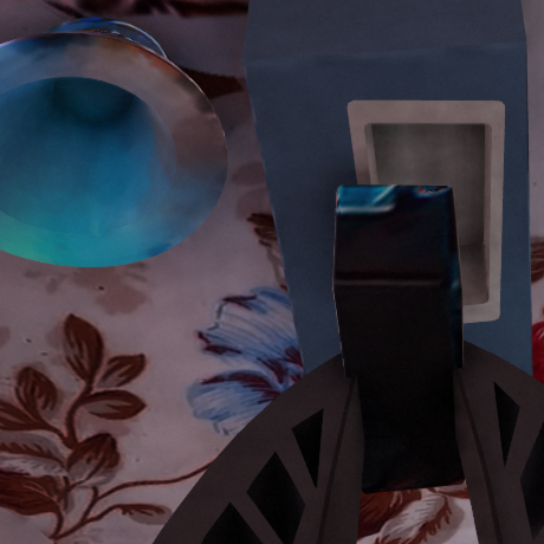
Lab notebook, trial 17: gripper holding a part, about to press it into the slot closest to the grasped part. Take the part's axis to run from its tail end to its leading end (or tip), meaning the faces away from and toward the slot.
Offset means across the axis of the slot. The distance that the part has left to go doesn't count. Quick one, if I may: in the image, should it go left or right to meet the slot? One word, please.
right
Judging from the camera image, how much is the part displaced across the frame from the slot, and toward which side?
5.6 mm toward the left
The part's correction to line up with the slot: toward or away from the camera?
Toward
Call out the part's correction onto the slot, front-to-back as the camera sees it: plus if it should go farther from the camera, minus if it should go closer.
-2.0 mm
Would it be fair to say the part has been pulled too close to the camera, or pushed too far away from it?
pushed
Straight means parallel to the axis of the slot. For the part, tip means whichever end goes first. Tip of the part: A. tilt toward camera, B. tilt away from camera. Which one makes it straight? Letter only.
A
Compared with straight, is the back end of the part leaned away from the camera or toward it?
Toward the camera
